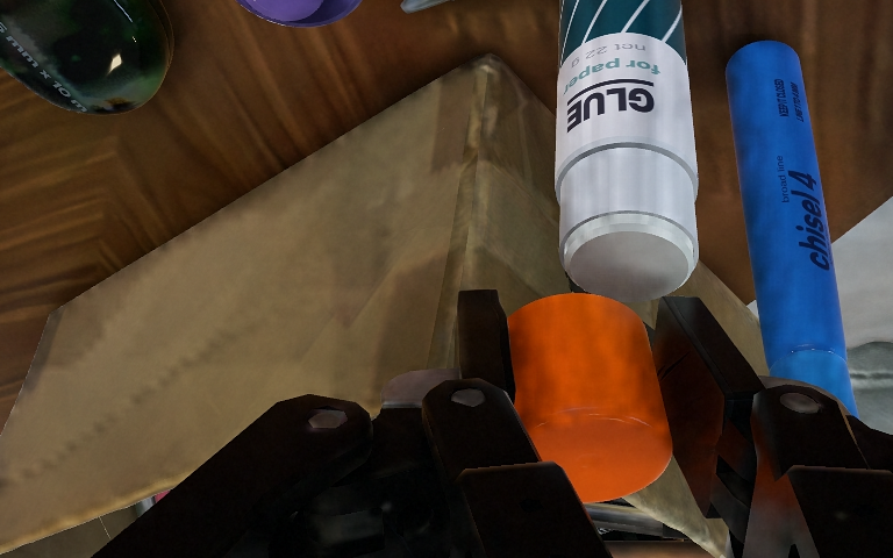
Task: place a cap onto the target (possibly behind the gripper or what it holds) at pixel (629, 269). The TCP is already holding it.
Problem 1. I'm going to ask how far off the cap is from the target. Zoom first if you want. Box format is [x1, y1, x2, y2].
[430, 160, 810, 540]
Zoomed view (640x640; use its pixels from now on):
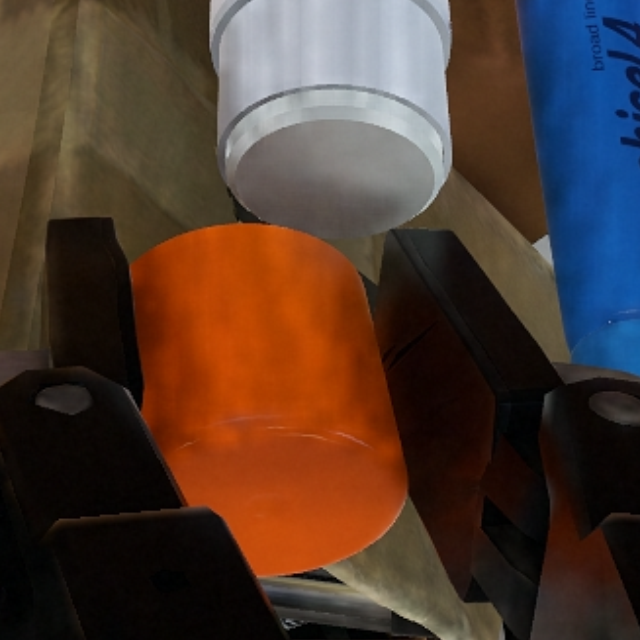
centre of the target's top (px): [335, 183]
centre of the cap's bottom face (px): [235, 309]
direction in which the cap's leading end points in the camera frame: [-0.01, -0.71, 0.71]
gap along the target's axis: 10.6 mm
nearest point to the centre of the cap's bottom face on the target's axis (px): [337, 265]
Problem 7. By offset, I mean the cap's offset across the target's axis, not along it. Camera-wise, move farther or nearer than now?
Nearer
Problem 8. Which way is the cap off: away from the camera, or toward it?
away
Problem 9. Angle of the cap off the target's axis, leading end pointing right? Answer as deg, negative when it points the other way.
-6.9
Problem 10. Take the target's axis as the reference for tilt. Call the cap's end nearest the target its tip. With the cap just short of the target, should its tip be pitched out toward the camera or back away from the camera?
Out toward the camera
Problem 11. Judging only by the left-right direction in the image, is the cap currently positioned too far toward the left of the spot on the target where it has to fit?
Yes
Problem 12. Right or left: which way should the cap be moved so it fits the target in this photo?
right
